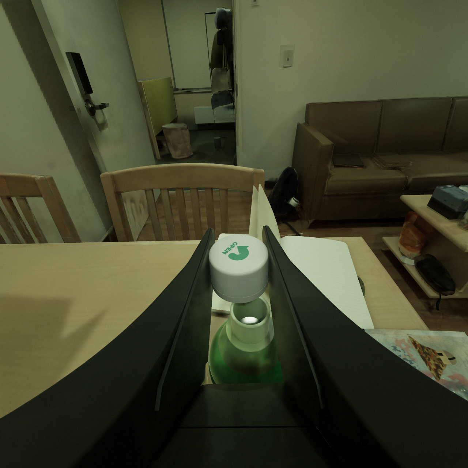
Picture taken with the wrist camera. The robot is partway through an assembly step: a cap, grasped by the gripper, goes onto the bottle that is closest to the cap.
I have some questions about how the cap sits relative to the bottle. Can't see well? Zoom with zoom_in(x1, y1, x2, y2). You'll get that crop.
zoom_in(160, 240, 290, 370)
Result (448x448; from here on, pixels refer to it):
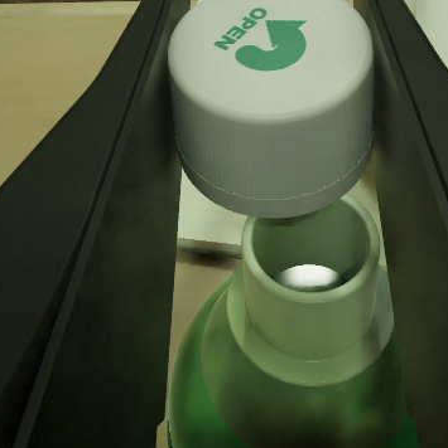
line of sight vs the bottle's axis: 35°
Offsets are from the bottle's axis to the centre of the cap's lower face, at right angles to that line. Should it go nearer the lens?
No
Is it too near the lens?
Yes
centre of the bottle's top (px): (310, 238)
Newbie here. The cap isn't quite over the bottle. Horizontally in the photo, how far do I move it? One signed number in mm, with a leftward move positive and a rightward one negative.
-5.7 mm
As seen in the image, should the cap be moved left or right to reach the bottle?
Right
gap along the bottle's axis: 28.3 mm
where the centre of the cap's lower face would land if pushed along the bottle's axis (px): (278, 243)
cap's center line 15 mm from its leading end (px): (271, 68)
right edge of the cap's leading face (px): (372, 134)
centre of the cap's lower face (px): (274, 135)
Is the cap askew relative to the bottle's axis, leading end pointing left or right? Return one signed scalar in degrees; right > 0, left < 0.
1
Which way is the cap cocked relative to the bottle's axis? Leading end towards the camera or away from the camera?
away
